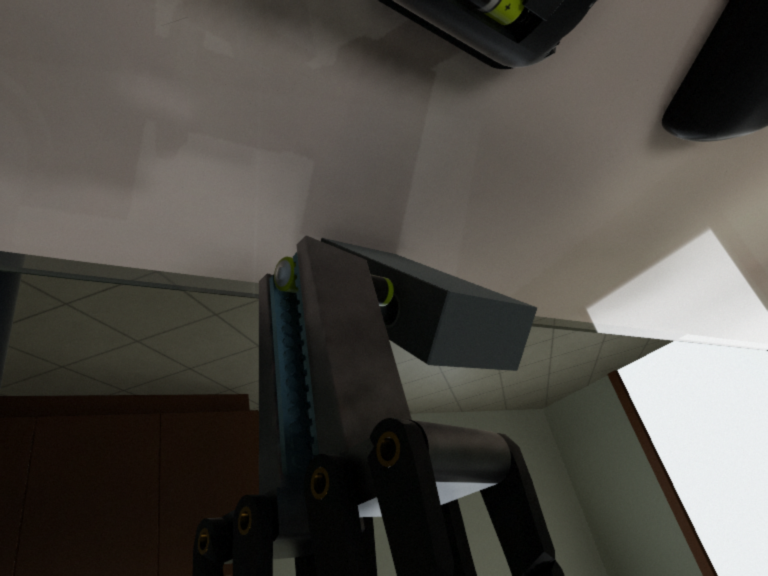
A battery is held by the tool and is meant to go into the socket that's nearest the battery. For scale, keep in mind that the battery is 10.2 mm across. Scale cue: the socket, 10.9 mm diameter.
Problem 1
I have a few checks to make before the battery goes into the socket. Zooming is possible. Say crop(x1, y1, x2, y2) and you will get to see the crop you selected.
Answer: crop(330, 260, 440, 370)
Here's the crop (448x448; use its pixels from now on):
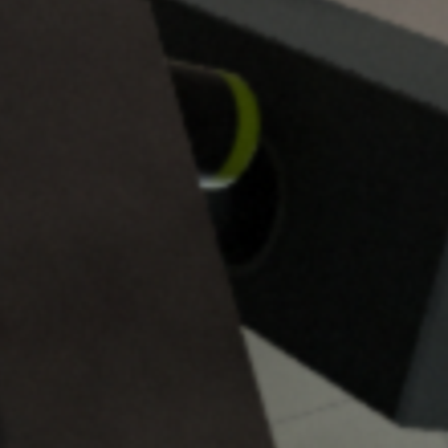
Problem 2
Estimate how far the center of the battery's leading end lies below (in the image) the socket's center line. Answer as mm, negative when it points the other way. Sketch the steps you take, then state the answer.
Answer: Leading end at x=220, y=131, socket at x=240, y=203
Gap along the axis ≈ 3.3 mm
Pushed straight in, it lands at x=250, y=136
Its miss has a component of 68.1 px up in the image
Scale that way ≈ 11.36 px/mm
Offset = 68.1 / 11.36 = 6.0 mm
=> -6.0
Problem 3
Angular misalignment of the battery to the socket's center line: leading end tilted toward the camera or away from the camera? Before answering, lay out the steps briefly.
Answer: Leading end at x=220, y=131
10 mm back along its center line: x=138, y=116
If it were straight, that would be at x=124, y=115
The difference has a component of 12.0 px toward the camera
At about 6.4 px/mm, that's 12.0 / 6.4 = 1.9 mm
Its rear end leans asin(1.9 / 10) = 11° that way, so its leading end points away from the camera
=> away
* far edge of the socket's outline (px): x=205, y=197
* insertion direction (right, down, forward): [0.81, 0.14, 0.57]
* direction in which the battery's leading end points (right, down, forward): [0.69, 0.13, 0.72]
